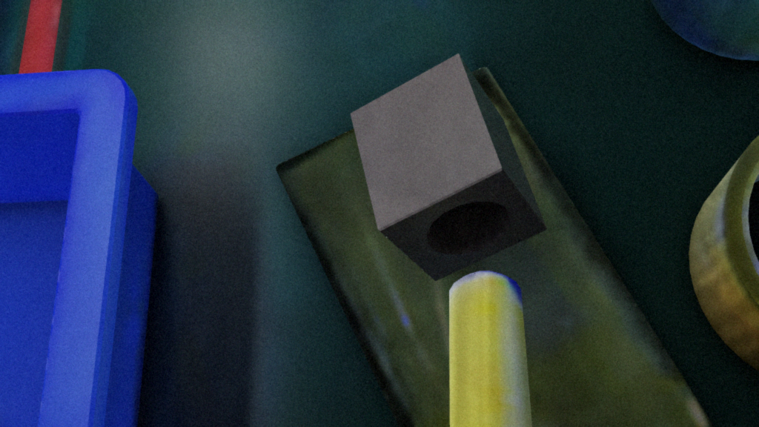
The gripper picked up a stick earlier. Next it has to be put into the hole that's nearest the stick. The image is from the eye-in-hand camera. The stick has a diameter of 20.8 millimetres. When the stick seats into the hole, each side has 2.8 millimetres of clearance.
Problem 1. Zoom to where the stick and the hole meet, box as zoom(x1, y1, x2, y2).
zoom(310, 97, 640, 427)
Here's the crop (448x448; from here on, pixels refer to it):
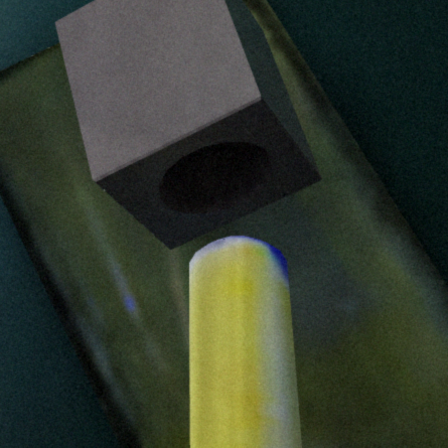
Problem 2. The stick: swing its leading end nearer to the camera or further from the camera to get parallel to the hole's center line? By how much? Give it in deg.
Nearer, 9°
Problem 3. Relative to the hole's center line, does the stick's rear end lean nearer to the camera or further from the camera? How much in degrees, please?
Nearer, 9°
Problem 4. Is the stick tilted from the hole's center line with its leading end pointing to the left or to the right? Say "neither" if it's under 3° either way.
Right
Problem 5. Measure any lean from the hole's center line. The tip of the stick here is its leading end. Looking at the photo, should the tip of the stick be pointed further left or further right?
It should be pointed further left.
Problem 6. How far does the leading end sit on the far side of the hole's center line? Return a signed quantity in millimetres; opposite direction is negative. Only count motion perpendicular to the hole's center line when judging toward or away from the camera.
3.7
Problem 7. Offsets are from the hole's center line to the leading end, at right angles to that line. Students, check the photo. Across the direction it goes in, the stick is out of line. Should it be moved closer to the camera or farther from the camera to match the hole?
Closer
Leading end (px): [237, 256]
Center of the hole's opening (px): [216, 179]
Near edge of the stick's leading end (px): [230, 231]
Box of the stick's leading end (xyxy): [196, 231, 278, 280]
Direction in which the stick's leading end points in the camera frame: [0.06, -0.74, 0.67]
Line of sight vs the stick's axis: 53°
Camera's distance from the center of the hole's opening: 24.3 cm
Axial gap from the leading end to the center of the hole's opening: 18.5 mm
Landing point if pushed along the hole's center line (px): [215, 189]
